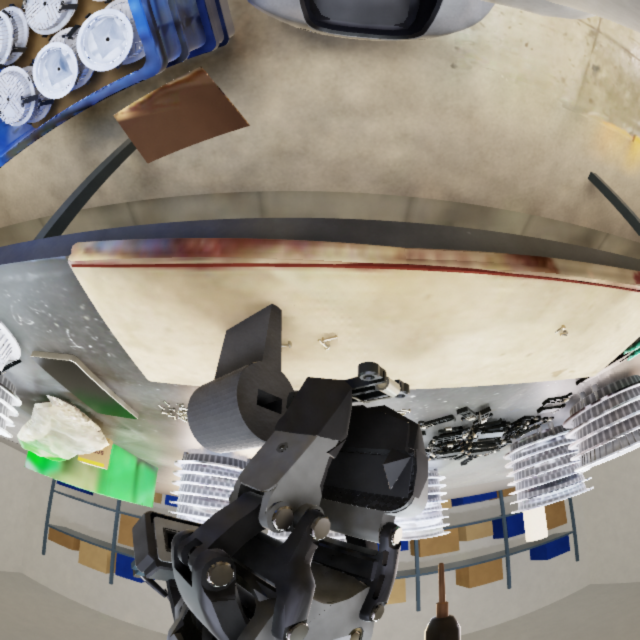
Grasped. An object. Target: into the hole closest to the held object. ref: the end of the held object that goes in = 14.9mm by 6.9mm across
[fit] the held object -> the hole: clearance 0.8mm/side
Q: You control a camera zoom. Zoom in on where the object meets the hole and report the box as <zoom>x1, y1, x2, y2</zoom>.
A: <zoom>220, 270, 430, 480</zoom>
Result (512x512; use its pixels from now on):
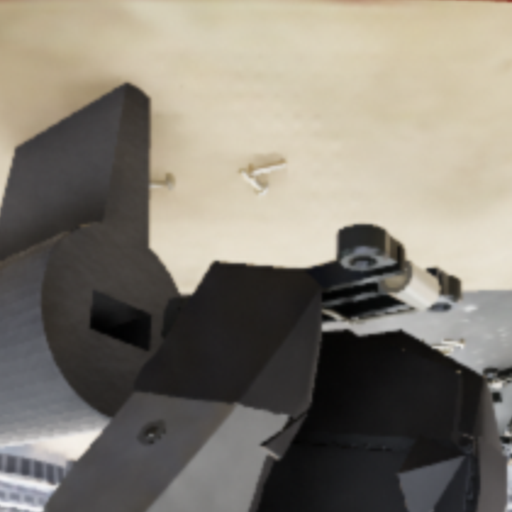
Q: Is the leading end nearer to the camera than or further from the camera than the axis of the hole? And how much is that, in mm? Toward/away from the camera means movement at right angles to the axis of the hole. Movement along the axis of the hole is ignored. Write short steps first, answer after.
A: Leading end at (190, 329), hole at (121, 321)
Gap along the axis ≈ 18.7 mm
Pushed straight in, it lands at (120, 349)
Its miss has a component of 9.8 px nearer to the camera
Scale that way ≈ 3.46 px/mm
Offset = 9.8 / 3.46 = 2.8 mm
=> 2.8 mm nearer
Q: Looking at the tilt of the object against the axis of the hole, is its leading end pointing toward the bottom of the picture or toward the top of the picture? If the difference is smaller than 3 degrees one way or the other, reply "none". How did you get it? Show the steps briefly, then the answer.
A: Leading end at (190, 329)
30 mm back along its center line: (325, 303)
If it were straight, that would be at (326, 286)
The difference has a component of 15.3 px toward the bottom of the picture
At about 6.12 px/mm, that's 15.3 / 6.12 = 2.5 mm
Its back end leans asin(2.5 / 30) = 5° that way, so its leading end points toward the top of the picture
=> Up
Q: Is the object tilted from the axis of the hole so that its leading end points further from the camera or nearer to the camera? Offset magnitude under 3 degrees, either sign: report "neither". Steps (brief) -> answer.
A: Leading end at (190, 329)
30 mm back along its center line: (325, 303)
If it were straight, that would be at (326, 286)
The difference has a component of 5.6 px nearer to the camera
At about 3.02 px/mm, that's 5.6 / 3.02 = 1.9 mm
Its back end leans asin(1.9 / 30) = 4° that way, so its leading end points further from the camera
=> Further
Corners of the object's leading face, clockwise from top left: (163, 300), (218, 322), (215, 356), (159, 336)
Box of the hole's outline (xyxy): [89, 288, 151, 352]
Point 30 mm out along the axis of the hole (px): (237, 283)
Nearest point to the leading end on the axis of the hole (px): (190, 299)
